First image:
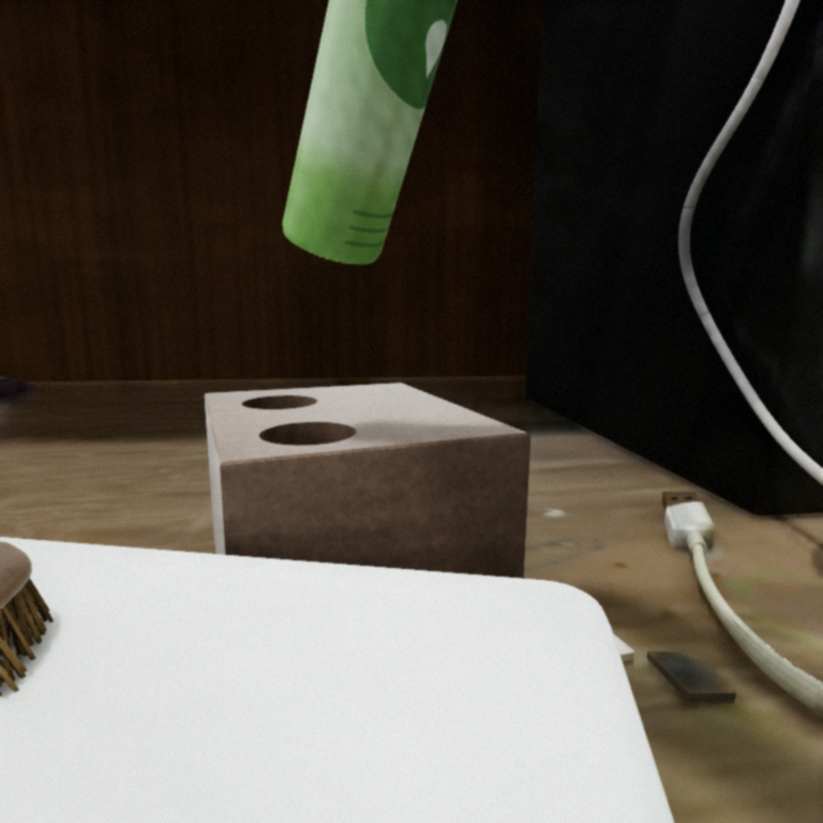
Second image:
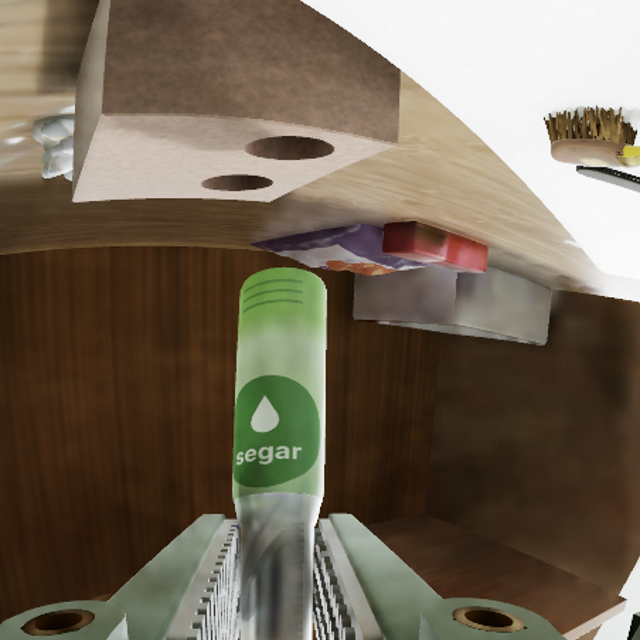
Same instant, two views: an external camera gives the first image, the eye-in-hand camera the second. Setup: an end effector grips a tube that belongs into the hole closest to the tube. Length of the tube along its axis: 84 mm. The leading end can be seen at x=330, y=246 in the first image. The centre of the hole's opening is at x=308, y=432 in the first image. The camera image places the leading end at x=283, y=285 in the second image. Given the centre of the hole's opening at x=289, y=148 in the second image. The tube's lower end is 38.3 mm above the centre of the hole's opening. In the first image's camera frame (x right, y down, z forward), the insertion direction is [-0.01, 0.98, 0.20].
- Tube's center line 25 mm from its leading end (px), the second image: x=282, y=379
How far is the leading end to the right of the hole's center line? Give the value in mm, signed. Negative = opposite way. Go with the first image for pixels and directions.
+5
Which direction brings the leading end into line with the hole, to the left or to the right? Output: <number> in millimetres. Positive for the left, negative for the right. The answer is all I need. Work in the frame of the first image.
+5
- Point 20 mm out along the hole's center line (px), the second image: x=286, y=220
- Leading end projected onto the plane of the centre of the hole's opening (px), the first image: x=334, y=439
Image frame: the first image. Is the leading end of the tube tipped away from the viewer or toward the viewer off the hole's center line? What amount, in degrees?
22.6° away
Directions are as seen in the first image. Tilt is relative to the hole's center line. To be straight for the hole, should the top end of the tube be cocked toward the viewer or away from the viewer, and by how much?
Away from the viewer, 22.6°
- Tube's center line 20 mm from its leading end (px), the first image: x=357, y=137
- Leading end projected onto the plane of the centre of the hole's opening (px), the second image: x=287, y=138
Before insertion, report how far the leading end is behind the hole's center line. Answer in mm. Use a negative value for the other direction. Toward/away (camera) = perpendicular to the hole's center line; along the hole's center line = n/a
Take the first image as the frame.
-7
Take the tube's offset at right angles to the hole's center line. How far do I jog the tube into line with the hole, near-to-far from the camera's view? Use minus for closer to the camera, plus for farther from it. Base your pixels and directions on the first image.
+7 mm
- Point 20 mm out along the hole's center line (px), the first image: x=306, y=339
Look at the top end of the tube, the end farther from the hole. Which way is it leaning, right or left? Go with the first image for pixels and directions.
Right
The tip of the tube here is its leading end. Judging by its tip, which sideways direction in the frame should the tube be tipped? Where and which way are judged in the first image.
Right
